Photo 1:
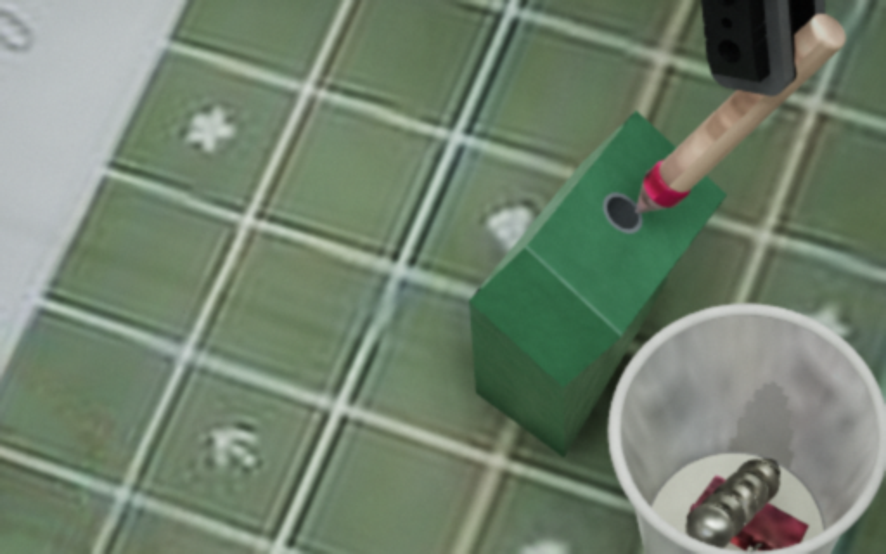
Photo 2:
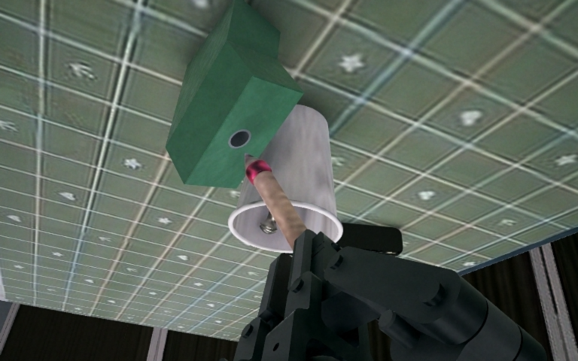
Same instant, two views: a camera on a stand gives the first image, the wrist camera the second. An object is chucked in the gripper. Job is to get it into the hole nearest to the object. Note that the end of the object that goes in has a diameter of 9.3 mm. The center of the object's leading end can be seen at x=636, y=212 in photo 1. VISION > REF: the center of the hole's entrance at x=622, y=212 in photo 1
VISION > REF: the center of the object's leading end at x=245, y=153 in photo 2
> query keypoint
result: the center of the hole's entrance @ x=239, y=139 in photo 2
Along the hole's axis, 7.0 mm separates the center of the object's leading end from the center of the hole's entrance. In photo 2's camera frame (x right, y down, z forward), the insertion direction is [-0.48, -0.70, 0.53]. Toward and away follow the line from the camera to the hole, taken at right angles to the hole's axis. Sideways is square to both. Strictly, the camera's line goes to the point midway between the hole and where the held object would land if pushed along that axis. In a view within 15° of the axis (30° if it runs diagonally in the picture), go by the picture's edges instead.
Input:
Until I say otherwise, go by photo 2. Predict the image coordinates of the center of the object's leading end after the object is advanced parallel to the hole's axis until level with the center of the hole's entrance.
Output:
x=239, y=144
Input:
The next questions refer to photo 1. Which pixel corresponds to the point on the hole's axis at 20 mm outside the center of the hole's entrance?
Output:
x=662, y=176
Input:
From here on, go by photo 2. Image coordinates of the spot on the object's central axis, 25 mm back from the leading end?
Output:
x=267, y=187
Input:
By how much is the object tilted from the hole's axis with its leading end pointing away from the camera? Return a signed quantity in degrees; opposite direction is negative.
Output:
+0.3
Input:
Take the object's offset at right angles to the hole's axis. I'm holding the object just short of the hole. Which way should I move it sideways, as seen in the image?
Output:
Right.
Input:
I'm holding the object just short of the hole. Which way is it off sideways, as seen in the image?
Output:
Left.
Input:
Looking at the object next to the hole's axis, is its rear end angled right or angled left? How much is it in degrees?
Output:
0.4 degrees left
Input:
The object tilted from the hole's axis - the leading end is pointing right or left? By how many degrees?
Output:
0.4 degrees right
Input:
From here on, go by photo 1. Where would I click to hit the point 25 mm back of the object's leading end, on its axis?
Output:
x=686, y=165
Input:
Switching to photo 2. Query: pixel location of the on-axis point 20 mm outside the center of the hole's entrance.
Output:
x=256, y=165
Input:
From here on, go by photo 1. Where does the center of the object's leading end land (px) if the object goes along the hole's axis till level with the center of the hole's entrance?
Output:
x=623, y=224
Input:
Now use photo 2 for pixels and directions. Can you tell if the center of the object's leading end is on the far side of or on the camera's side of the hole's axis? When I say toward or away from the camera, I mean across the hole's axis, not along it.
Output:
far side
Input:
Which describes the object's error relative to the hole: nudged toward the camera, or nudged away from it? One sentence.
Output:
It's nudged away from the camera.
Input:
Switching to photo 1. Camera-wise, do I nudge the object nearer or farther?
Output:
farther
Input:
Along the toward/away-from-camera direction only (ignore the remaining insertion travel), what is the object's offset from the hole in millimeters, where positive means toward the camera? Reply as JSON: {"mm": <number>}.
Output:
{"mm": 3.1}
